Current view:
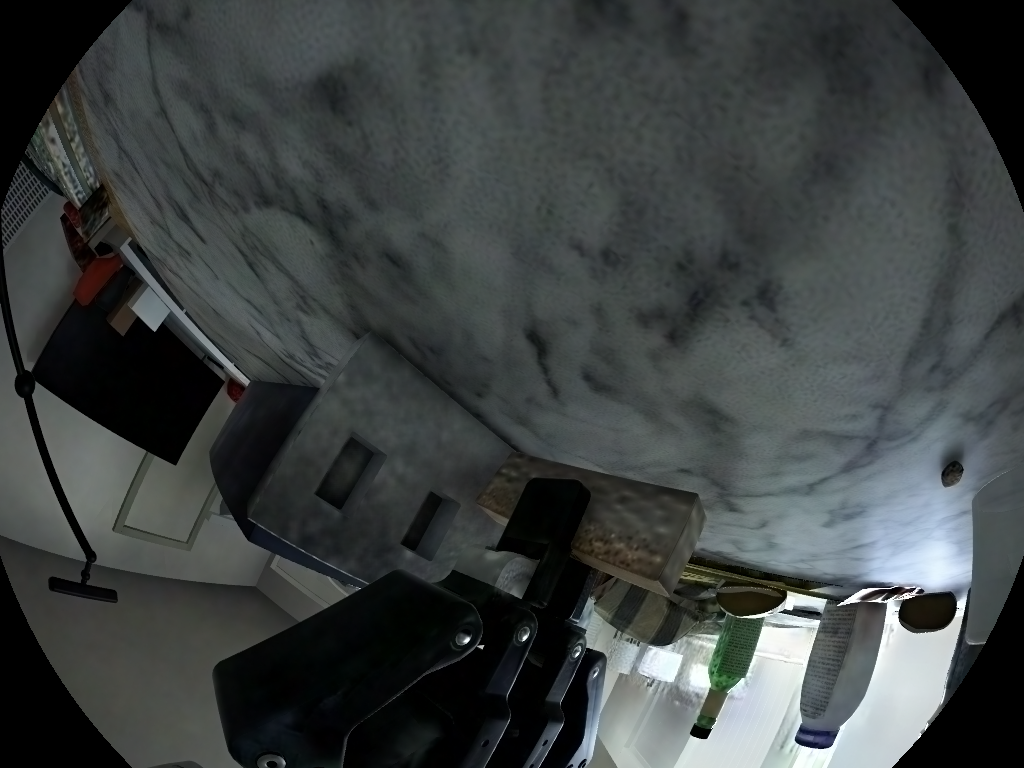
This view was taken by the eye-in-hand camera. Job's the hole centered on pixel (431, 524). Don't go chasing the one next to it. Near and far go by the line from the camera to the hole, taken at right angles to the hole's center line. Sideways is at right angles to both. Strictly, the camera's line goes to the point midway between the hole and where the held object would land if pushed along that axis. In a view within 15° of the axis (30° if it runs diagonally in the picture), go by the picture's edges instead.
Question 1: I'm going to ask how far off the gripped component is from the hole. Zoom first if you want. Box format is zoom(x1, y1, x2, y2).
zoom(370, 270, 810, 710)
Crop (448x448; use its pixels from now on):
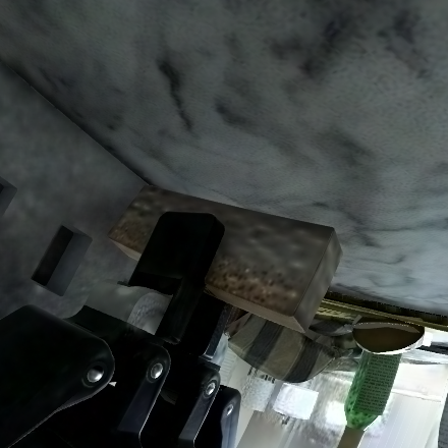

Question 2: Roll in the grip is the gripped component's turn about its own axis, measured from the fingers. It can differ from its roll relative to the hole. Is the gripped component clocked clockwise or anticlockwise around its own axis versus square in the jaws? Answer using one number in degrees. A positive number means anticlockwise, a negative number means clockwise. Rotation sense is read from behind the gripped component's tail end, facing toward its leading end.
-4

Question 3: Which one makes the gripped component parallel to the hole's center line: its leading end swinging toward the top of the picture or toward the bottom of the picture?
down

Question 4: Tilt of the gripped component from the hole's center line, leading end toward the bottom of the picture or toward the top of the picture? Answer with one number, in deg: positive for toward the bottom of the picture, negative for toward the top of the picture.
-7

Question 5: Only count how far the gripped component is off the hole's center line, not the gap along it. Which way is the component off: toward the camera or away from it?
Away from the camera, 18.7 mm.

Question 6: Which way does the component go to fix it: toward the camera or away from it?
Toward the camera, 18.7 mm.

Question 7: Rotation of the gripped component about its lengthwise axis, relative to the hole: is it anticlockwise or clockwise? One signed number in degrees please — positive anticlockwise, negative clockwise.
-8

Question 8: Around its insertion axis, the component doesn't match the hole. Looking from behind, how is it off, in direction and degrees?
Clockwise by 8°
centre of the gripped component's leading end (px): (135, 219)
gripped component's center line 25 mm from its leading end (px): (182, 237)
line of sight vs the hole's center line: 31 degrees
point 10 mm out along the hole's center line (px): (76, 265)
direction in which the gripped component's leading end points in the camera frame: [-0.62, -0.03, 0.78]
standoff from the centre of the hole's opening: 11.6 mm
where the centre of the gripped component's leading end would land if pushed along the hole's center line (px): (117, 216)
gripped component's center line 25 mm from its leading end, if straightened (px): (184, 227)
